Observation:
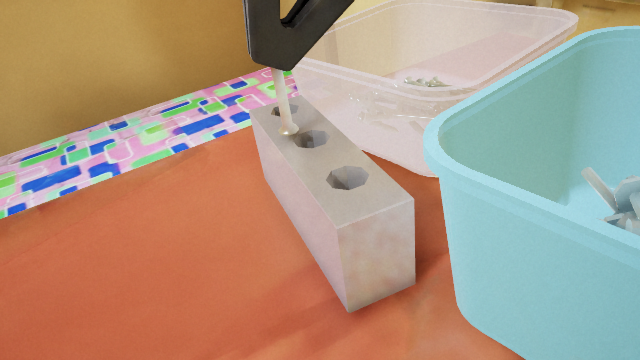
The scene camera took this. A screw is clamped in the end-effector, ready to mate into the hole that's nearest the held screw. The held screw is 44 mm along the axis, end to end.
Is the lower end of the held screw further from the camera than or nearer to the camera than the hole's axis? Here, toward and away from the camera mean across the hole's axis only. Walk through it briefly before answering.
Lower end at [289, 132], hole at [311, 138]
Gap along the axis ≈ 2.0 mm
Pushed straight in, it lands at [290, 137]
Its miss has a component of 5.5 px further from the camera
Scale that way ≈ 1.24 px/mm
Offset = 5.5 / 1.24 = 4.4 mm
Answer: Further
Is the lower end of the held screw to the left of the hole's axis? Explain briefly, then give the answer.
Lower end at [289, 132], hole at [311, 138]
Gap along the axis ≈ 2.0 mm
Pushed straight in, it lands at [290, 137]
Its miss has a component of 21.0 px to the left
Scale that way ≈ 2.6 px/mm
Offset = 21.0 / 2.6 = 8.1 mm
Answer: Yes
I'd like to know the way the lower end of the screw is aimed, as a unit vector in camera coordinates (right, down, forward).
[0.14, 0.82, 0.56]
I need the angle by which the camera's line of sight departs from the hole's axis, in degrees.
61°
